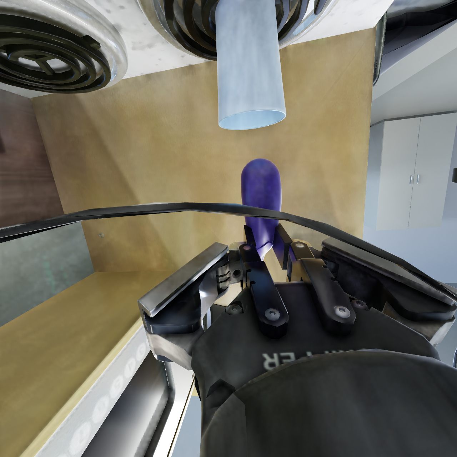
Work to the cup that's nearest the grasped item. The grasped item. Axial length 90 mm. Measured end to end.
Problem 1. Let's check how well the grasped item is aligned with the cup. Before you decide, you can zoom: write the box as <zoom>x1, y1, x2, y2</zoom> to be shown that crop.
<zoom>100, 80, 370, 350</zoom>
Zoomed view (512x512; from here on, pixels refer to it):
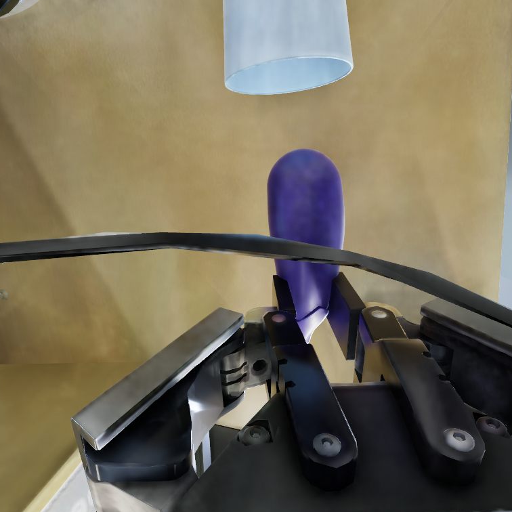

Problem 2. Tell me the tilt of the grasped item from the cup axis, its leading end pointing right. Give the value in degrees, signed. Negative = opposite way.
0

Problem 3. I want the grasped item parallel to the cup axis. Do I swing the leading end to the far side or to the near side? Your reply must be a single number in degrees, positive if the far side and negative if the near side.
4

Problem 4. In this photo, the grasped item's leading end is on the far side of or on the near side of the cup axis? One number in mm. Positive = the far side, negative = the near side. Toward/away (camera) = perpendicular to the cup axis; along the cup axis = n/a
-0.4

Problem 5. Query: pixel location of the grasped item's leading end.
(301, 148)

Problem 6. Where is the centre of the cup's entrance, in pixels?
(287, 78)

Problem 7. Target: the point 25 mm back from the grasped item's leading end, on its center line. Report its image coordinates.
(304, 211)

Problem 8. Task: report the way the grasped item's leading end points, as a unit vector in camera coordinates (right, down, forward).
[-0.10, -0.95, -0.31]

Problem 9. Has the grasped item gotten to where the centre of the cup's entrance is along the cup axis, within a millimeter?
no

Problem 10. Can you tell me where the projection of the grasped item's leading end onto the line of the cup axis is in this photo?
(292, 149)

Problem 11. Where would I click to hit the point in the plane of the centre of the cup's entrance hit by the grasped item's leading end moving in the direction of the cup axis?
(296, 76)

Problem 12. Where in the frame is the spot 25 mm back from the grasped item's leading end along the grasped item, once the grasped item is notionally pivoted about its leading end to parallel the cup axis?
(304, 212)

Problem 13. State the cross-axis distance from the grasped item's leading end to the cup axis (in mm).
3.5
